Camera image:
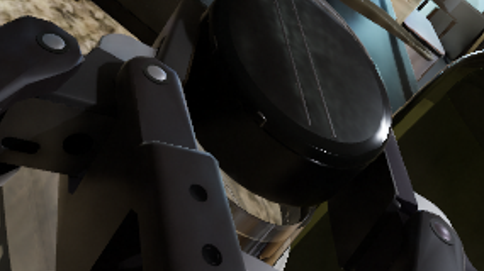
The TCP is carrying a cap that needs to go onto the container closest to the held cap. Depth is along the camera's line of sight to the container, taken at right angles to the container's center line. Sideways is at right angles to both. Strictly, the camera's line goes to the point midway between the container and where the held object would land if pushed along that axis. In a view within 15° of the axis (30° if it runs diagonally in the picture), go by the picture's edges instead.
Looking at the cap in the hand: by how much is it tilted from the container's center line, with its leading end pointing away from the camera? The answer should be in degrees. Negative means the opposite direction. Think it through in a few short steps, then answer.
Leading end at (265, 103)
10 mm back along its center line: (286, 79)
If it were straight, that would be at (288, 76)
The difference has a component of 3.1 px closer to the camera
At about 1.54 px/mm, that's 3.1 / 1.54 = 2.0 mm
Its back end leans asin(2.0 / 10) = 12° that way, so its leading end points farther from the camera
=> +12
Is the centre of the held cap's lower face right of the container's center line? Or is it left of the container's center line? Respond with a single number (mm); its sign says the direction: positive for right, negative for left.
-3.4
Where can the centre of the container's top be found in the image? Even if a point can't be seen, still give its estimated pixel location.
(248, 141)
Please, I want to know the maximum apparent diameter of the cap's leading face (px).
217 px
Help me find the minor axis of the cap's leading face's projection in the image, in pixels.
135 px
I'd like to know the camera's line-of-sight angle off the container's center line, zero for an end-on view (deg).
60 degrees
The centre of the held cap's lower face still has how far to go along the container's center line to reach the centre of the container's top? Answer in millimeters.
11.6 mm
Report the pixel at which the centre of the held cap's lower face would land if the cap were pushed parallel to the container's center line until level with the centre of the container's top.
(238, 133)
